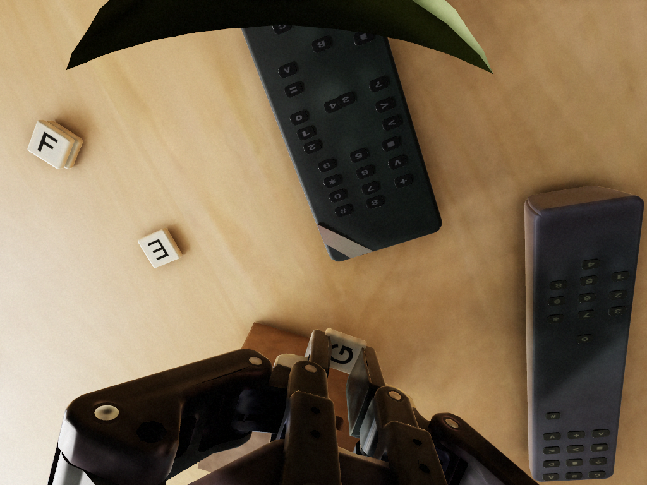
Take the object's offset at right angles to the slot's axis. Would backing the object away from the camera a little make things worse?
Yes
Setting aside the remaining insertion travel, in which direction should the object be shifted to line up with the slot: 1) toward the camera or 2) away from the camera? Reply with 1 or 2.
1
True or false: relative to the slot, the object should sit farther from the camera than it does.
False
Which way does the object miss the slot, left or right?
left
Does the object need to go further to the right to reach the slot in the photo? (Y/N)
Y
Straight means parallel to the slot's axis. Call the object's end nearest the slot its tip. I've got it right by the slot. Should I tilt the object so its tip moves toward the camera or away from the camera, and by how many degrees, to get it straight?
Tip toward the camera, 6°
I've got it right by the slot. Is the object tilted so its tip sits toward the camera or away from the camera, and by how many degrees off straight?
Tip away from the camera, 6°
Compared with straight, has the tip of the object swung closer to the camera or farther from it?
farther
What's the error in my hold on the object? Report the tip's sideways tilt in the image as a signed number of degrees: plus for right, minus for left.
-4°
